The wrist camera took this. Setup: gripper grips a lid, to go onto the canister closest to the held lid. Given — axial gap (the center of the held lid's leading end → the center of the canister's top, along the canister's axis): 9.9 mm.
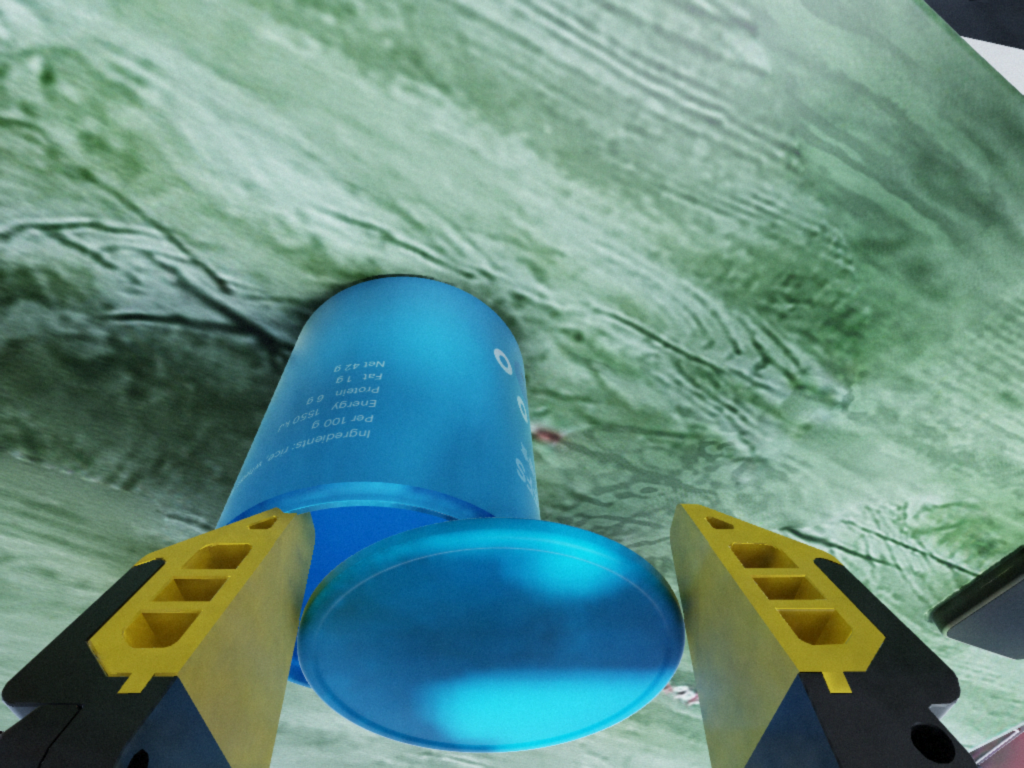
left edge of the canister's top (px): [207, 610]
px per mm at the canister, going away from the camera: 2.2
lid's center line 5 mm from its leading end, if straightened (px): [493, 662]
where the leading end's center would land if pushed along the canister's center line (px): [492, 612]
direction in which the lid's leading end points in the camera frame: [-0.04, -0.58, 0.81]
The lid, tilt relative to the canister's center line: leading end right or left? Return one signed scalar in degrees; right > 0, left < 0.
0.5
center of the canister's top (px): [376, 614]
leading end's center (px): [493, 645]
